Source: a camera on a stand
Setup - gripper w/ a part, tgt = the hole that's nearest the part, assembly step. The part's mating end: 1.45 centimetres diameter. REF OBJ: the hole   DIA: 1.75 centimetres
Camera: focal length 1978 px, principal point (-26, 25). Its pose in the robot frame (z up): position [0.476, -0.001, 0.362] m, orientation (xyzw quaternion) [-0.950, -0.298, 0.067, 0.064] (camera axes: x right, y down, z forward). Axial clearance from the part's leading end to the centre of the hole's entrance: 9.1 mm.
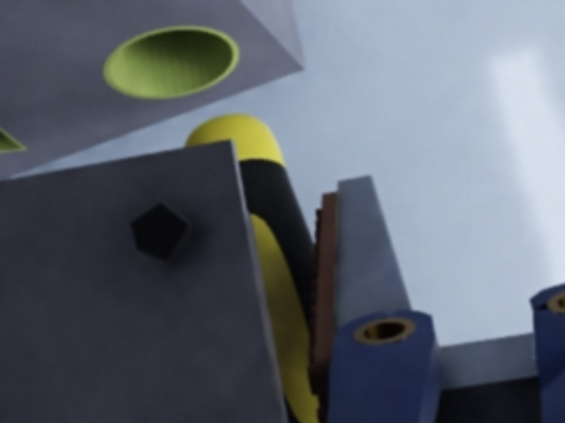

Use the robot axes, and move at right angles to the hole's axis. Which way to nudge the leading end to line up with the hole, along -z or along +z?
+z
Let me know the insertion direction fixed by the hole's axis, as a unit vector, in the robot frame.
[-0.63, 0.67, -0.39]
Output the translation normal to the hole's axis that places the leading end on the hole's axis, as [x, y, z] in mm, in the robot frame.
[-5.2, -2.7, 4.0]
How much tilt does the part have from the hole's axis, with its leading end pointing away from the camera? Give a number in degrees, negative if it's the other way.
+1
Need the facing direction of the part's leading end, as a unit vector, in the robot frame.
[-0.68, 0.61, -0.40]
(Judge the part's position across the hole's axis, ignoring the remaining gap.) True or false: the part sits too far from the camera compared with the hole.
True
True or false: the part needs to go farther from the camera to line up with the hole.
False
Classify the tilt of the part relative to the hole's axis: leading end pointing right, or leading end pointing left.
Left
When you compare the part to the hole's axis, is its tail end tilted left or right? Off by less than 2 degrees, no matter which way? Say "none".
Right
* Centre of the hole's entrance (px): (171, 63)
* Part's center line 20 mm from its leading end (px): (257, 253)
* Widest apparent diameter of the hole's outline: 125 px
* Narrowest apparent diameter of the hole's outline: 63 px
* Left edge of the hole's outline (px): (109, 74)
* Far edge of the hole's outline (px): (177, 93)
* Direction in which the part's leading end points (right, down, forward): [-0.16, -0.81, 0.56]
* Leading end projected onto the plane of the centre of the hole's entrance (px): (212, 72)
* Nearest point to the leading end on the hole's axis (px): (181, 119)
